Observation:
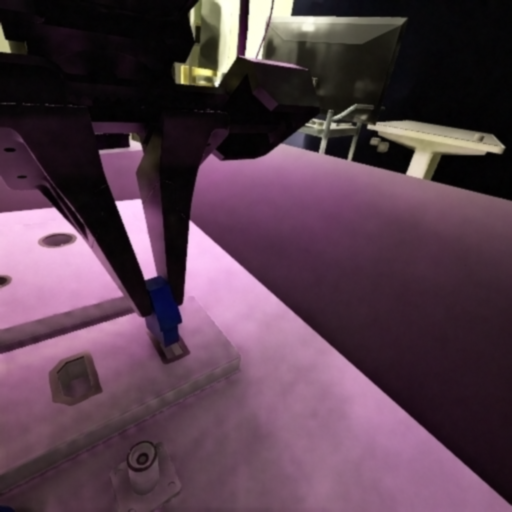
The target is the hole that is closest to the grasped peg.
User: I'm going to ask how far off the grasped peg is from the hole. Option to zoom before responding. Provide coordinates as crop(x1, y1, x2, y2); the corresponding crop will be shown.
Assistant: crop(100, 240, 240, 380)
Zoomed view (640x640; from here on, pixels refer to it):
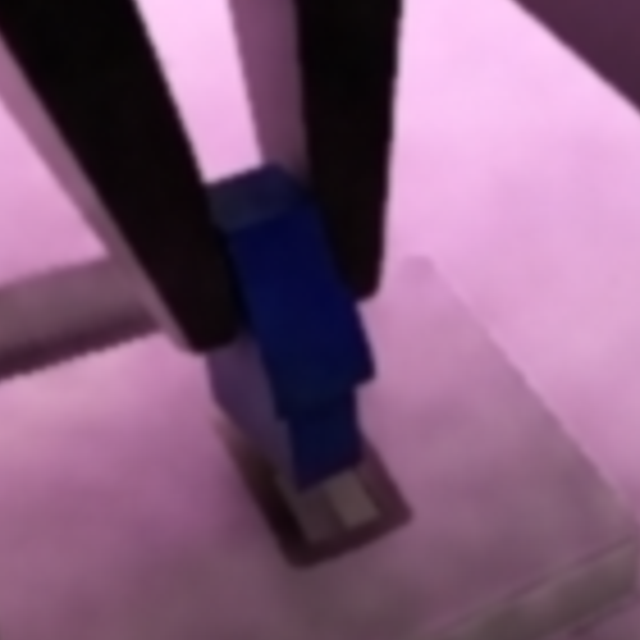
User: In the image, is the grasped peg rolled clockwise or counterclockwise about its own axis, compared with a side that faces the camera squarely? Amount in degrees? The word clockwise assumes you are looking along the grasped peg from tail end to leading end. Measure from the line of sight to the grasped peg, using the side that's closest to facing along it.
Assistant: 21 degrees counterclockwise
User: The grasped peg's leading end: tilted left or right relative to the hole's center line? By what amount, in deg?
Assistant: 5 degrees right
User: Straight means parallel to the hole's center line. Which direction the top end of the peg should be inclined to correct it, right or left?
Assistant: It should be inclined to the right.
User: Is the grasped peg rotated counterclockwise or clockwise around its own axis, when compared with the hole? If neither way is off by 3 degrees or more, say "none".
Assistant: counterclockwise
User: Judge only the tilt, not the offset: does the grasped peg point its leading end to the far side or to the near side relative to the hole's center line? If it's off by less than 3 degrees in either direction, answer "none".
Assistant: near side
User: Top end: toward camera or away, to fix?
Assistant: toward
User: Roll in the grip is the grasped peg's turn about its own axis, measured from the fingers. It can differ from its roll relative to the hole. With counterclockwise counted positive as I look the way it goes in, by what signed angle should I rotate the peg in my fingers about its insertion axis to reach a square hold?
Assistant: -7°
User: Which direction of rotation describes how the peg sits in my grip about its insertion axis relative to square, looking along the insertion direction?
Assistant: Counterclockwise
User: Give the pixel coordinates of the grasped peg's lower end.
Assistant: [285, 430]
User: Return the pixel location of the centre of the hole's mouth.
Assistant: [308, 461]
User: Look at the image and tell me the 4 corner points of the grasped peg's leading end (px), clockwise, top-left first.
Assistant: [212, 400], [274, 373], [364, 462], [298, 495]
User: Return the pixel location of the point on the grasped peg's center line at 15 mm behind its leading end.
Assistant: [266, 298]
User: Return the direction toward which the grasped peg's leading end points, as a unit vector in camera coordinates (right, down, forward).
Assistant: [-0.01, 0.92, 0.40]
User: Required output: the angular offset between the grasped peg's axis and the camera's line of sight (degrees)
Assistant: 53
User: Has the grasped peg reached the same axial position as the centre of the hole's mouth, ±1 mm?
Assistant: no
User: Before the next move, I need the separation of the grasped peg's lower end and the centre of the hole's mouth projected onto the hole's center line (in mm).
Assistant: 5.7
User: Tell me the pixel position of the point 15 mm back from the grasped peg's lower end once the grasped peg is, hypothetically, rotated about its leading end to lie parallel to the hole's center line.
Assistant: [280, 311]
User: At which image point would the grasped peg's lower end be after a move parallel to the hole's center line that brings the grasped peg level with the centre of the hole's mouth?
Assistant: [287, 472]
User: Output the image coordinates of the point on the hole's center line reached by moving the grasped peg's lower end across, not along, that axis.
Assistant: [306, 420]
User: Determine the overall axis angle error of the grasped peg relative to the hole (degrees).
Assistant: 10
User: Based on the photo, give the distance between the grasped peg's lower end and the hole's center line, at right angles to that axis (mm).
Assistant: 2.2
